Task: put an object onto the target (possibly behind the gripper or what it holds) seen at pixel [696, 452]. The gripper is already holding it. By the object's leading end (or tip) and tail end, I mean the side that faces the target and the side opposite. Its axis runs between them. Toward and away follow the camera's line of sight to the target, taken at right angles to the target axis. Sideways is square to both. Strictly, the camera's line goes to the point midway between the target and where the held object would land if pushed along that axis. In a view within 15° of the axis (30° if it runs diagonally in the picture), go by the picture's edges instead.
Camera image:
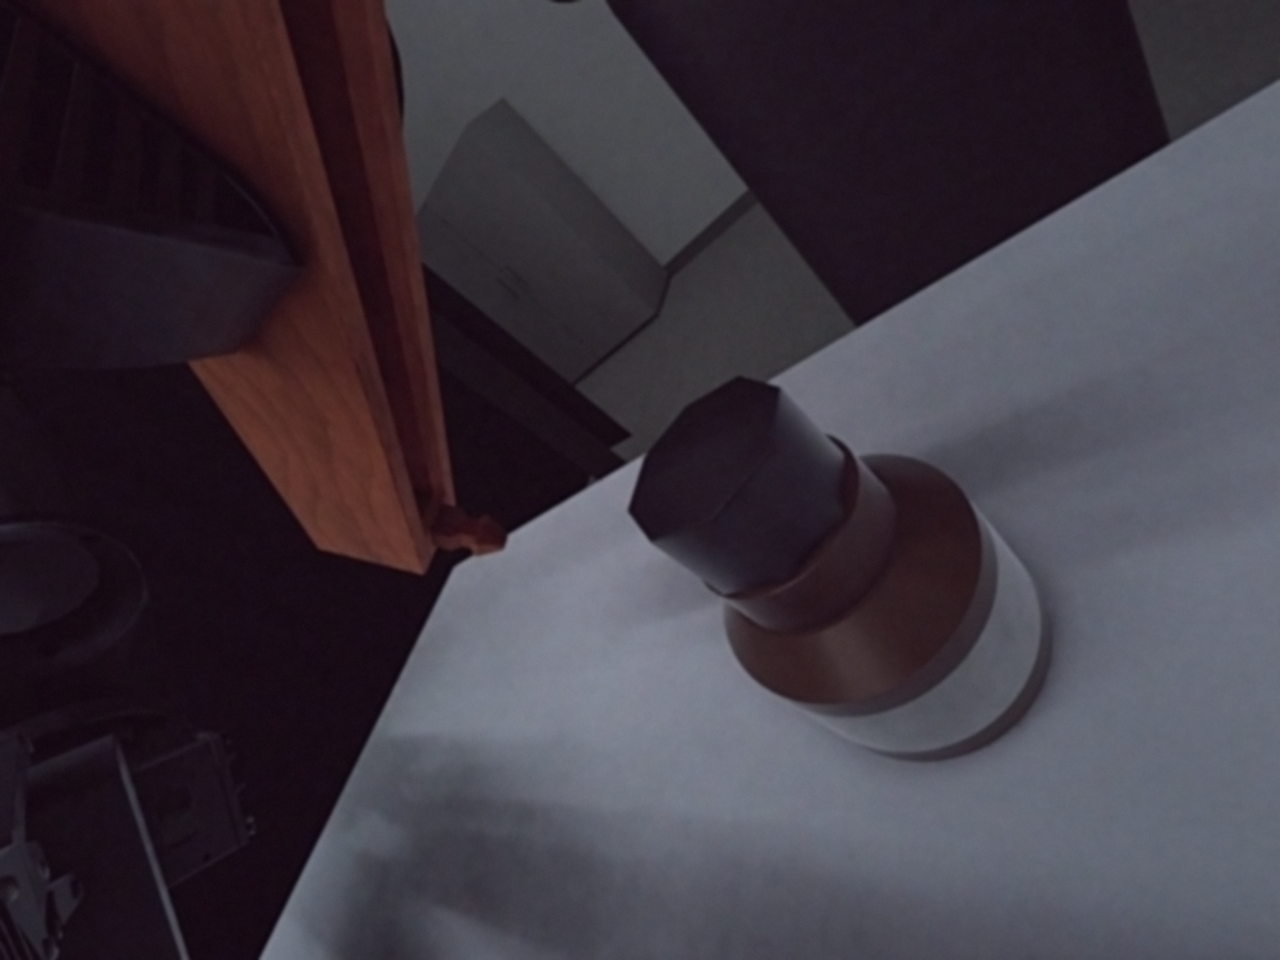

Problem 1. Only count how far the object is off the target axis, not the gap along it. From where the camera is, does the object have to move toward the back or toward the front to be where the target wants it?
back
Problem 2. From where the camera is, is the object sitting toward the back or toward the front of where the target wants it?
front
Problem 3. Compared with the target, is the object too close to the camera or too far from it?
Too close
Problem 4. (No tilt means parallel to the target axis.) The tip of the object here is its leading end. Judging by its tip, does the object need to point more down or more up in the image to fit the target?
down
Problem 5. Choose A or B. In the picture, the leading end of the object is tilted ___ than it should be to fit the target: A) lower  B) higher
B
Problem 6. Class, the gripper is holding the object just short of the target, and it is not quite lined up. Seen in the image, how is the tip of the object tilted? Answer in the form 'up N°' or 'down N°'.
up 24°
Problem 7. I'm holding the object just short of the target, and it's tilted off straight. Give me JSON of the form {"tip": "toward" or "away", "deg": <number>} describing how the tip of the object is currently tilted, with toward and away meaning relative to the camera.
{"tip": "toward", "deg": 16}
